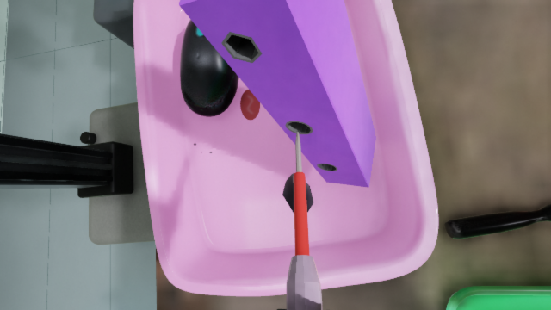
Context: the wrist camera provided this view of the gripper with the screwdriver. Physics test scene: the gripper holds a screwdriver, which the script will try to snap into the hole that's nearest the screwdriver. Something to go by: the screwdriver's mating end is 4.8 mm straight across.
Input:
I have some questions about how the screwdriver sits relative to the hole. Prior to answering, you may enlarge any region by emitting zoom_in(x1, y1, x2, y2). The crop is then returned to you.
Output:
zoom_in(240, 90, 340, 190)
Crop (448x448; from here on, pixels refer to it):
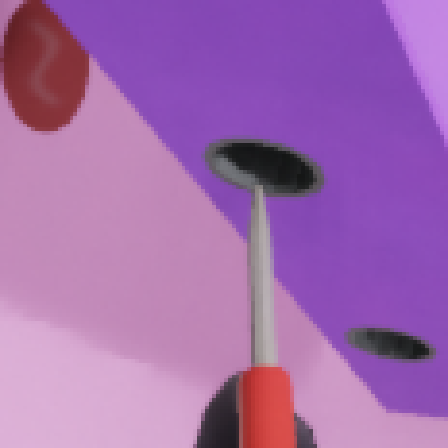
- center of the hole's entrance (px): (263, 169)
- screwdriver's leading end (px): (257, 188)
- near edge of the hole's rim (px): (269, 145)
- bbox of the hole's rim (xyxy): [213, 142, 314, 193]
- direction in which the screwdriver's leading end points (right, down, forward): [0.02, -0.82, 0.57]
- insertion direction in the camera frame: [0.25, -0.91, 0.32]
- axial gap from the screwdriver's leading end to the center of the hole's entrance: 0.8 mm
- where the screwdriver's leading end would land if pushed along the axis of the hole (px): (259, 182)
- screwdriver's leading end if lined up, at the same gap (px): (262, 175)
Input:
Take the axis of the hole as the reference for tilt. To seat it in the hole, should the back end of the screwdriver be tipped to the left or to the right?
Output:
left
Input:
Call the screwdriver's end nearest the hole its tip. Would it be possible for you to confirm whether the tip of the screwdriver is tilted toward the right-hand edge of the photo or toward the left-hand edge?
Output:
It is tilted toward the left-hand edge.
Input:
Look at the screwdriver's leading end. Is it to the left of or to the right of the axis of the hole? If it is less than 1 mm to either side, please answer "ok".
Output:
ok
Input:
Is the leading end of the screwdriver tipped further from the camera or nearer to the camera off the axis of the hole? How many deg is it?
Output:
further, 16°
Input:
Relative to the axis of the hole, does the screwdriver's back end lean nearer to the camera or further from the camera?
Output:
nearer
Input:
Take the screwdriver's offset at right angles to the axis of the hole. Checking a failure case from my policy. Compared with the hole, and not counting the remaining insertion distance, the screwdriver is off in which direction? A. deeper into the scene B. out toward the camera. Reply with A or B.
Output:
A
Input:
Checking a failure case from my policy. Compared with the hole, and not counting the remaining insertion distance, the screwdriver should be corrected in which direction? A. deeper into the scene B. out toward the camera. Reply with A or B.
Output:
B
